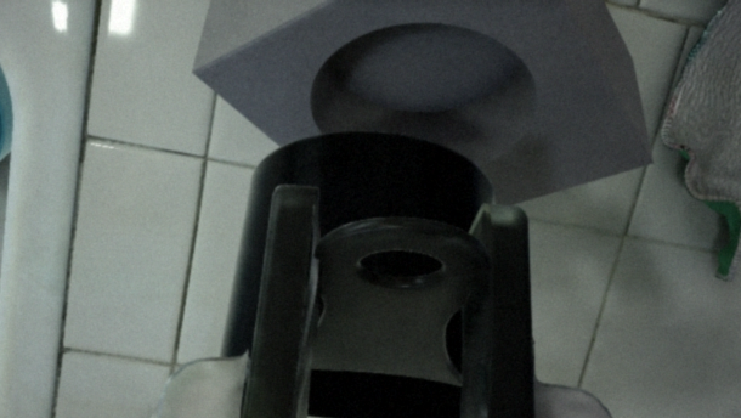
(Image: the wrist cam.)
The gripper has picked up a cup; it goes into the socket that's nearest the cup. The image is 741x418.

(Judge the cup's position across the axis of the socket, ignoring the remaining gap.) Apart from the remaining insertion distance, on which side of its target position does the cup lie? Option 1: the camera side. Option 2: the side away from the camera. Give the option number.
1
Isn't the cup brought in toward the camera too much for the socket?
Yes
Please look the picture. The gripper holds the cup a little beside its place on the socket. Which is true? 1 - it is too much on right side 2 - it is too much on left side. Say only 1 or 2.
2
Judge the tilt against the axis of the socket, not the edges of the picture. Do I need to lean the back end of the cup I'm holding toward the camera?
Yes.
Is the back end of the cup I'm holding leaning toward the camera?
No.
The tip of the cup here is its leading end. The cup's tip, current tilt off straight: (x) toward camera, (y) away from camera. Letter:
x
